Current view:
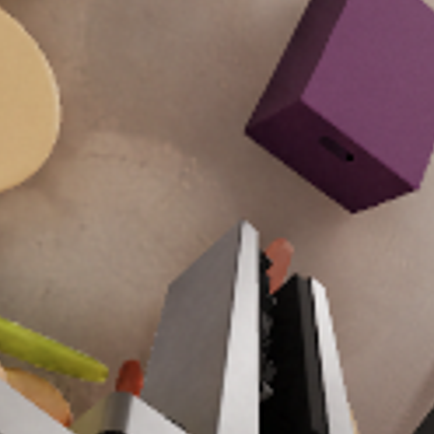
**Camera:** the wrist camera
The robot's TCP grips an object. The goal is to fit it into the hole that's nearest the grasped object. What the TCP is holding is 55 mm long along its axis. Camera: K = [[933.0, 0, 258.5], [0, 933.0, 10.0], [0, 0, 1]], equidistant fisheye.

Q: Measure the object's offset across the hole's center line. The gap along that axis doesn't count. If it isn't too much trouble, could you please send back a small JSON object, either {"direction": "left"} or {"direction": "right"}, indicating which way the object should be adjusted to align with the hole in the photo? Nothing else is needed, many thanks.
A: {"direction": "right"}
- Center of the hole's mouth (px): [336, 149]
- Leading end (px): [286, 240]
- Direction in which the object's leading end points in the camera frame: [0.43, -0.66, 0.61]
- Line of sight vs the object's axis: 64°
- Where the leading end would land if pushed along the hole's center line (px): [323, 156]
